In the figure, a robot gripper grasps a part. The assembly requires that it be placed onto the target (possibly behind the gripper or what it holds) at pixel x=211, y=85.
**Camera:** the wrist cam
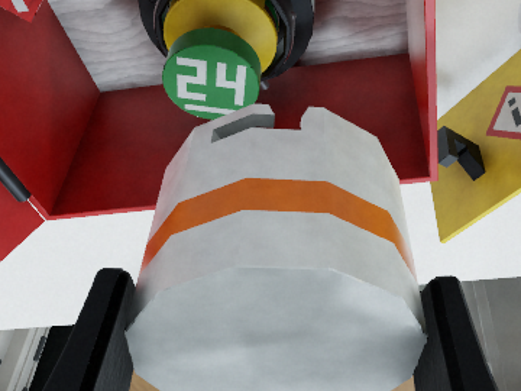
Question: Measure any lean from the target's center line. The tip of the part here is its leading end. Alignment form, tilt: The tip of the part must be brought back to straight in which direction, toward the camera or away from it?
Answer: The tip must be brought back 5° toward the camera.
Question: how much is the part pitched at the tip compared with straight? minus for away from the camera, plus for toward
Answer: -5°
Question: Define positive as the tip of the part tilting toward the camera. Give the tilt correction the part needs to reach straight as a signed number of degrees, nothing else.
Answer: 5
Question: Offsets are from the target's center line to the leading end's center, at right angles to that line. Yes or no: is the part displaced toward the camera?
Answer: Yes
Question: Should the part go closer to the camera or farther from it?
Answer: Farther
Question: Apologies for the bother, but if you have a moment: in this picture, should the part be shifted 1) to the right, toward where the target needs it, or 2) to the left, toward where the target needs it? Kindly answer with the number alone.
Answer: 2
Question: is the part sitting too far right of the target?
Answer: yes
